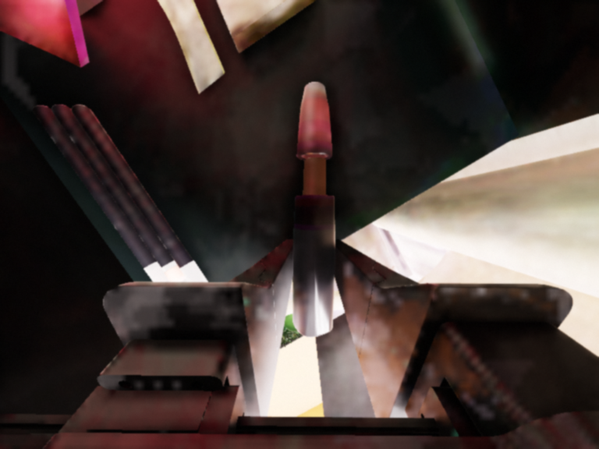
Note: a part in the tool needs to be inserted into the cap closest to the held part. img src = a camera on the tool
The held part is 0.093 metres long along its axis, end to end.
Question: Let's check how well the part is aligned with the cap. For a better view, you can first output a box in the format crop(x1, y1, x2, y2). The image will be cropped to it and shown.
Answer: crop(260, 130, 360, 230)
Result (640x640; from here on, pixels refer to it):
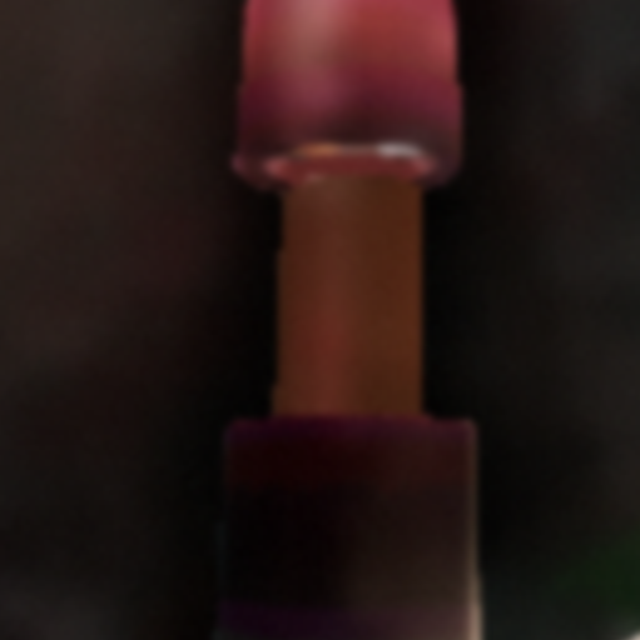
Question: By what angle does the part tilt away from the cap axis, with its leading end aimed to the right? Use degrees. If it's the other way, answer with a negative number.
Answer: 0
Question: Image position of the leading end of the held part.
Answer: [351, 189]
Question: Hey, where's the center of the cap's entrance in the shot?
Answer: [348, 173]
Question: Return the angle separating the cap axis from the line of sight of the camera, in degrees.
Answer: 76 degrees
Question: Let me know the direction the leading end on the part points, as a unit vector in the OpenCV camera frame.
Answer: [0.01, -1.00, -0.08]
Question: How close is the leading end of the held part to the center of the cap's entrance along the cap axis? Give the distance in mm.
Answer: 1.8 mm
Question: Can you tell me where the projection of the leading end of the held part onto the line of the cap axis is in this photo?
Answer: [348, 194]
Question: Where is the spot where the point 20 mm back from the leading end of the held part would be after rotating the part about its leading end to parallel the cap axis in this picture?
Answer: [349, 433]
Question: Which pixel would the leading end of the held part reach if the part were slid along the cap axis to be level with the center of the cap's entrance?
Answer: [352, 167]
